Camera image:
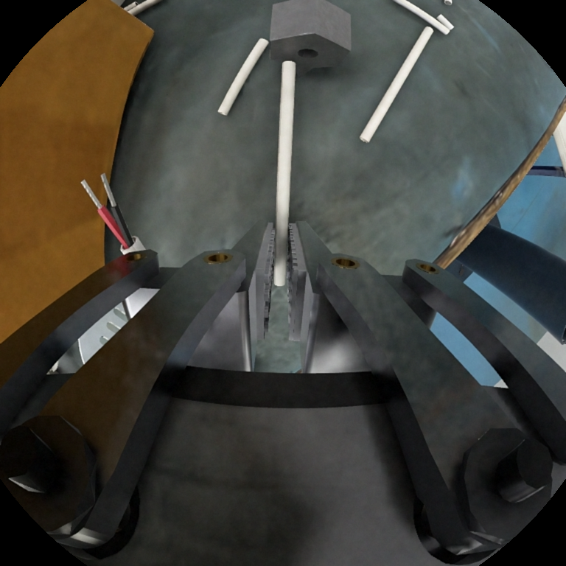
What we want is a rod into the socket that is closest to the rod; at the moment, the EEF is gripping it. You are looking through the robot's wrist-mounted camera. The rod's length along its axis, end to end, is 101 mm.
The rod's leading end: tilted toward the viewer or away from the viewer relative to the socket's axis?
Toward
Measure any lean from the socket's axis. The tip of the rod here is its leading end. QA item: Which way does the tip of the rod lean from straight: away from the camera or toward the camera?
The tip leans 2° toward the camera.
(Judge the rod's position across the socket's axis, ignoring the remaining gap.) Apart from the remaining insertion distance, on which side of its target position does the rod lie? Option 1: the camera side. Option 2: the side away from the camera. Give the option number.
2
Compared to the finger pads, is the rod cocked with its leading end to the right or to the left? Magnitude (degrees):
0°
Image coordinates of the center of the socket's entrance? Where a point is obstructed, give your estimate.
[307, 53]
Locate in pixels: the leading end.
[289, 63]
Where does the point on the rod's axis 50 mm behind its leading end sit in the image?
[284, 174]
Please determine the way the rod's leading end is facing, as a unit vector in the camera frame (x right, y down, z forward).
[0.04, -0.88, -0.47]
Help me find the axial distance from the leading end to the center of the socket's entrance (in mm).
4.1 mm
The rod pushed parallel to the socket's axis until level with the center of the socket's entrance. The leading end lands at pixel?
[289, 55]
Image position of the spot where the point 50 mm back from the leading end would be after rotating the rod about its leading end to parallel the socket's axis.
[283, 174]
